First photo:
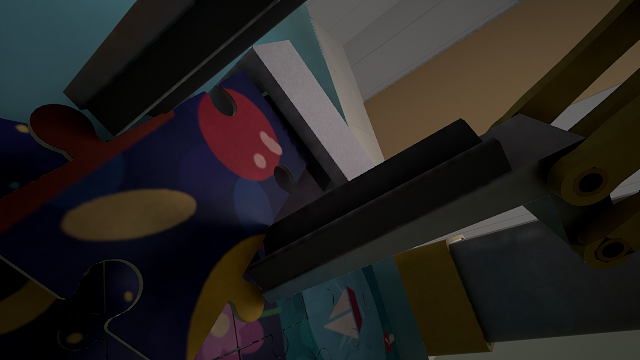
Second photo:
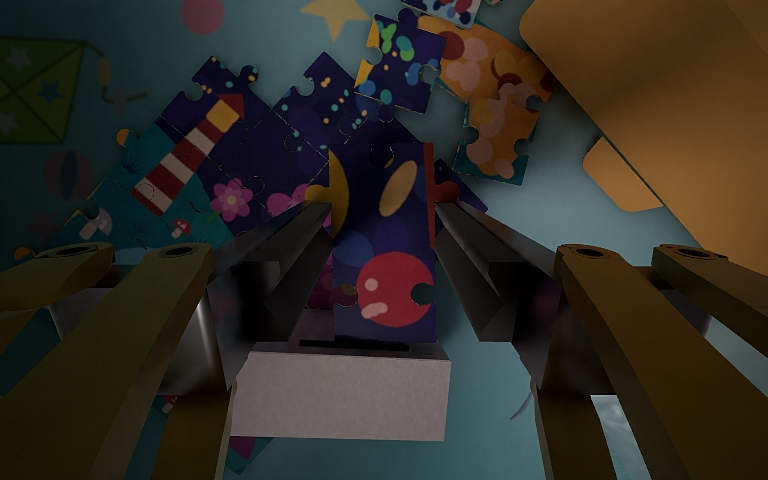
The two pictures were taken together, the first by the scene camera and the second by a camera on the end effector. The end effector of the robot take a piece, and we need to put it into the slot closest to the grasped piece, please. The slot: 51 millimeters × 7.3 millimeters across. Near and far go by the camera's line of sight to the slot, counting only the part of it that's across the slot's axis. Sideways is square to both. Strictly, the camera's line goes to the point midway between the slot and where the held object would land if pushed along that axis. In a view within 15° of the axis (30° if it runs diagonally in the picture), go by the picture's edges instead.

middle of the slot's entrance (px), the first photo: [296, 144]
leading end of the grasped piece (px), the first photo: [277, 119]
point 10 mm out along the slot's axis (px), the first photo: [287, 153]
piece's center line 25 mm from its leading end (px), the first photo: [250, 146]
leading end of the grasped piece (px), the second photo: [385, 343]
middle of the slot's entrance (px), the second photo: [355, 345]
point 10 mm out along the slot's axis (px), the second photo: [356, 323]
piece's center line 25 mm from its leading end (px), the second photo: [384, 288]
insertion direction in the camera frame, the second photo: [-0.08, 1.00, 0.06]
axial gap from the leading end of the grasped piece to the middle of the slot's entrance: 2.3 mm
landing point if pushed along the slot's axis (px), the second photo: [385, 348]
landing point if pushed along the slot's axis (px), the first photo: [279, 117]

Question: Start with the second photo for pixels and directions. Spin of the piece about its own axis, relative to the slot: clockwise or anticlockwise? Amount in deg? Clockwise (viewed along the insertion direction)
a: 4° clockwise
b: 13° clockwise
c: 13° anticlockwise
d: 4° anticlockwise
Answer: a

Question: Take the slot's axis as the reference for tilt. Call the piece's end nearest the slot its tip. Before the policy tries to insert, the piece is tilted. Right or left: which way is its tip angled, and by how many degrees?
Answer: Right, 6 degrees

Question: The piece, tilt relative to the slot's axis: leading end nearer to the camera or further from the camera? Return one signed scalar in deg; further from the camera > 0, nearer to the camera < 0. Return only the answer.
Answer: -1
